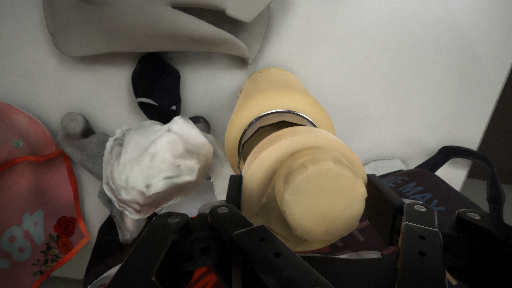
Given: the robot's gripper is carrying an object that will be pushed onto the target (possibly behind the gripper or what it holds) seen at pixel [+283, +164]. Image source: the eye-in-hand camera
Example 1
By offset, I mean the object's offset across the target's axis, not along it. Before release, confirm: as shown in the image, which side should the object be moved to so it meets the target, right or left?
Left
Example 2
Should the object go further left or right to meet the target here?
left
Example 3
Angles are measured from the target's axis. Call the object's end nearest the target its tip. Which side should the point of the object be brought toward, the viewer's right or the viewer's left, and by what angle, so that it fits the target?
The viewer's right, 4°
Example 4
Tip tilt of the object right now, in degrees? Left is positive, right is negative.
+4°
